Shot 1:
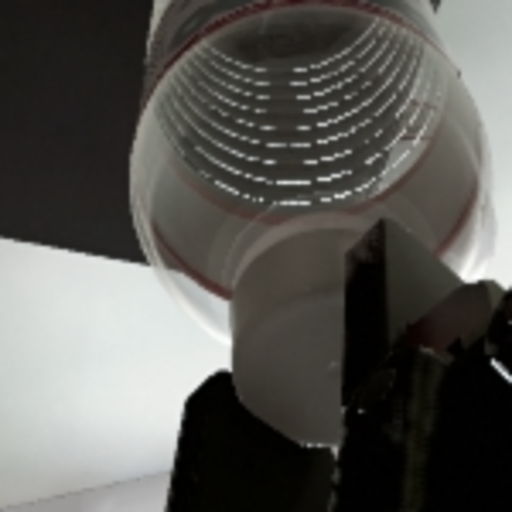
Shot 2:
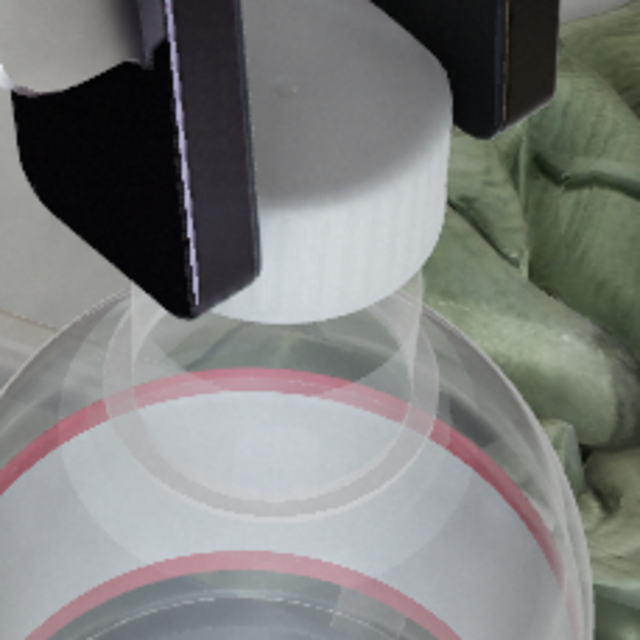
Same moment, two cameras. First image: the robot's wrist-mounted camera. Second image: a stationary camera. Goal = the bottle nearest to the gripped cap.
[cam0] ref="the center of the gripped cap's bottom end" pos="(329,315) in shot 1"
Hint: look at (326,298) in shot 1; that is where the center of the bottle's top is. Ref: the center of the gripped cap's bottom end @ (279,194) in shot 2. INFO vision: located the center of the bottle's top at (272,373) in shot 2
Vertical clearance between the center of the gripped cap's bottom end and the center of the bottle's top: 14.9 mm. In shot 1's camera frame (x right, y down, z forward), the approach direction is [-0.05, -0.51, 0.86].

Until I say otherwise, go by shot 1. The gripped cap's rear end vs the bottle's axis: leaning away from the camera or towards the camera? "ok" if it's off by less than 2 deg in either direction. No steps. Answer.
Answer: ok
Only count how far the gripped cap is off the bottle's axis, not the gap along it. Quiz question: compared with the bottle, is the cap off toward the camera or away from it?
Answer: Toward it
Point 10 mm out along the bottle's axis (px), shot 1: (331,336)
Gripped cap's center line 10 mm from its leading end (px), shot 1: (334,357)
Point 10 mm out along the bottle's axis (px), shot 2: (275,299)
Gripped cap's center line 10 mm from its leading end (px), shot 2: (282,110)
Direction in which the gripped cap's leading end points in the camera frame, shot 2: [-0.04, 0.66, 0.75]
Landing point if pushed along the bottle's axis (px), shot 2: (273,308)
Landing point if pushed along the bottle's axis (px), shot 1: (322,258)
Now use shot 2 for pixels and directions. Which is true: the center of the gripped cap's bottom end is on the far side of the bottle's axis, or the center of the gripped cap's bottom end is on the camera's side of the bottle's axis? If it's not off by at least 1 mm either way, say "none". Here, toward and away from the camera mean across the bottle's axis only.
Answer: Far side
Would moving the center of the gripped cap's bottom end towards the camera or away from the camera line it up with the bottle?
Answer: Towards
